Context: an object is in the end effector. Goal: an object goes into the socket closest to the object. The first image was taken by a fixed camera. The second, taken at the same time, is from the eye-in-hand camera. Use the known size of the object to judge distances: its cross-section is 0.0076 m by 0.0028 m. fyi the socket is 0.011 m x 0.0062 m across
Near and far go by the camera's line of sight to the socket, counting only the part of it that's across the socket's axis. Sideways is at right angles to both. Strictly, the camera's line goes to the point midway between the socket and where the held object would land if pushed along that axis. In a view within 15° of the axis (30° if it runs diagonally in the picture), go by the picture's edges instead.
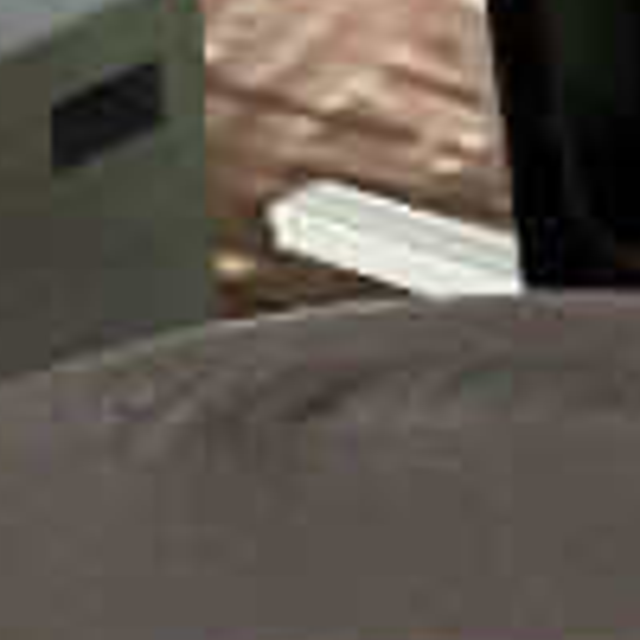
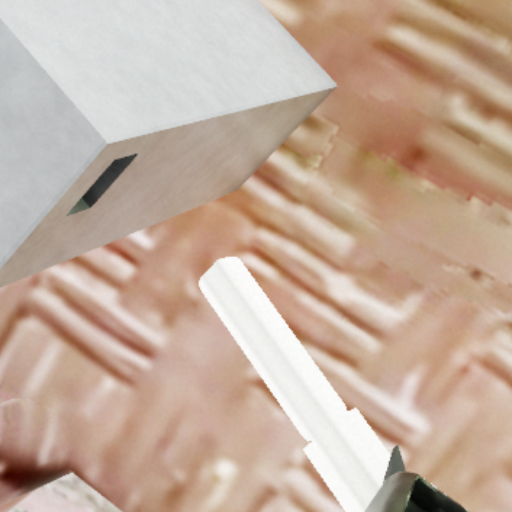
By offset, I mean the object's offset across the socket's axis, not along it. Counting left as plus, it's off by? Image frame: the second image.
-4 mm
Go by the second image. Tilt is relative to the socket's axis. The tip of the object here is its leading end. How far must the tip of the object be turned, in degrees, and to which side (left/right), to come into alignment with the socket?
5 degrees, left
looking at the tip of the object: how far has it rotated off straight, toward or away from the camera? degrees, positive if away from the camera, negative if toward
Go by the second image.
+10°
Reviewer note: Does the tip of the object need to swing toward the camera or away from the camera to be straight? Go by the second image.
The tip needs to swing 10° toward the camera.
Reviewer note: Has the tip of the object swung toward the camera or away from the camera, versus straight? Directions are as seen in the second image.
The tip has swung 10° away from the camera.
